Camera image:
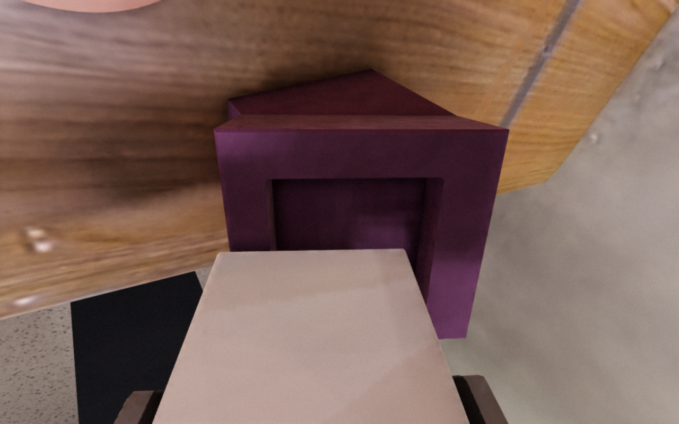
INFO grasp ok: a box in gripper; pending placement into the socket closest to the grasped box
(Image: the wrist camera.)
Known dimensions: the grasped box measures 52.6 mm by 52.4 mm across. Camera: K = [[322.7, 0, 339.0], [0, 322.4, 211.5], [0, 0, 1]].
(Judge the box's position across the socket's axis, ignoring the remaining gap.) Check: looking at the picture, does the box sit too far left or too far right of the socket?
Too far left
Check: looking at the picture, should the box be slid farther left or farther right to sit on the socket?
Farther right
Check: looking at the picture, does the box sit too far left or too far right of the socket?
Too far left
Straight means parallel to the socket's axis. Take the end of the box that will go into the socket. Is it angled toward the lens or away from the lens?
Toward the lens
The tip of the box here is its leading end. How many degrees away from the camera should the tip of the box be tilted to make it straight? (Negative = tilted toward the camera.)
10°
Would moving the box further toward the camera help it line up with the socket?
Yes
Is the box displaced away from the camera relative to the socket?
Yes
